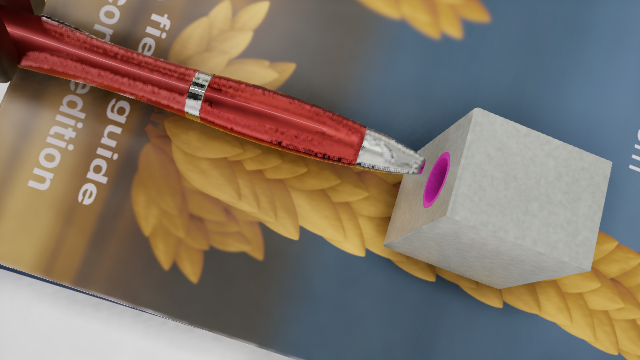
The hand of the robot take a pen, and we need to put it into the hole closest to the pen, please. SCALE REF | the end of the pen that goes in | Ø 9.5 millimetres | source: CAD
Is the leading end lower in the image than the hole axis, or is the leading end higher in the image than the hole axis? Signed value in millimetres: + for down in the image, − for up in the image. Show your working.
Leading end at (423, 166), hole at (436, 179)
Gap along the axis ≈ 3.1 mm
Pushed straight in, it lands at (435, 171)
Its miss has a component of 7.6 px up in the image
Scale that way ≈ 4.32 px/mm
Offset = 7.6 / 4.32 = 1.8 mm
So: -1.8
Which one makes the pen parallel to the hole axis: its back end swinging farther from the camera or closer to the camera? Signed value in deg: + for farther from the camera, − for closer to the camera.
-10
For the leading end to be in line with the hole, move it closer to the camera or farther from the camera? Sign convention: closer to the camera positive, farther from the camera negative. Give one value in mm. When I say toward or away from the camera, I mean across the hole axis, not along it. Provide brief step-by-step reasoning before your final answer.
Leading end at (423, 166), hole at (436, 179)
Gap along the axis ≈ 3.1 mm
Pushed straight in, it lands at (435, 171)
Its miss has a component of 3.5 px farther from the camera
Scale that way ≈ 1.23 px/mm
Offset = 3.5 / 1.23 = 2.8 mm
So: +2.8
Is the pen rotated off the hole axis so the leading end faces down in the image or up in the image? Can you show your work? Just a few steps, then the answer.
Leading end at (423, 166)
50 mm back along its center line: (220, 102)
If it were straight, that would be at (220, 88)
The difference has a component of 13.5 px down in the image
At about 4.36 px/mm, that's 13.5 / 4.36 = 3.1 mm
Its back end leans asin(3.1 / 50) = 4° that way, so its leading end points up in the image
So: Up
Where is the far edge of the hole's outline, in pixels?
(429, 177)
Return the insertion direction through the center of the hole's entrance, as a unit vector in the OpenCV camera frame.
[0.93, 0.35, 0.14]
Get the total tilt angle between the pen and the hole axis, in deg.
11
